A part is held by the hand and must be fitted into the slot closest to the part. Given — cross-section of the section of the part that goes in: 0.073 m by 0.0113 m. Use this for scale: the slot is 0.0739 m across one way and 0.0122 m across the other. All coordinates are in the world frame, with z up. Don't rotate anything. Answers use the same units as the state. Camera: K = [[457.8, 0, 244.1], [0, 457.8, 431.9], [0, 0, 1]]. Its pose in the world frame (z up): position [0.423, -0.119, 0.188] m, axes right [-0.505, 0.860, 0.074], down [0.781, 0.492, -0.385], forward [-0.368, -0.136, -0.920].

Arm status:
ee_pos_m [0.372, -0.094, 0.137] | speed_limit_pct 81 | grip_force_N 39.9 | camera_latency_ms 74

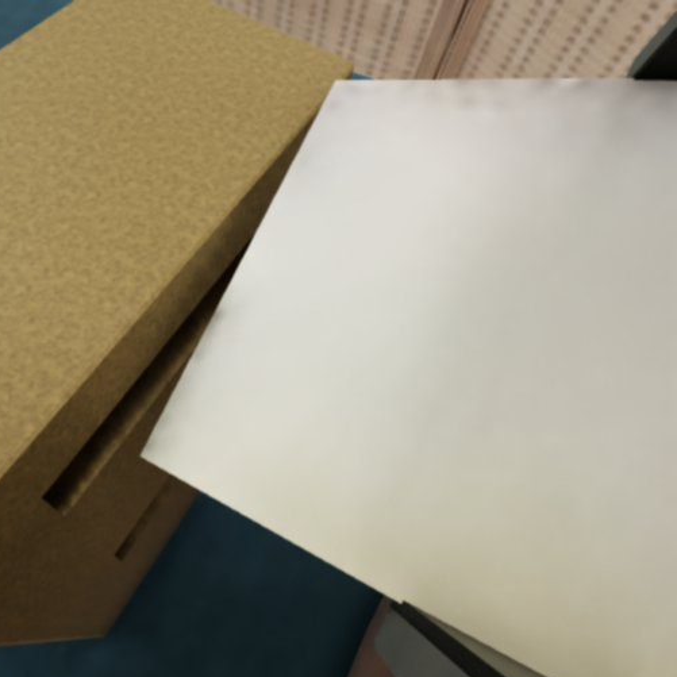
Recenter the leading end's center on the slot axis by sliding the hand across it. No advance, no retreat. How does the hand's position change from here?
[0.012, 0.000, -0.011]
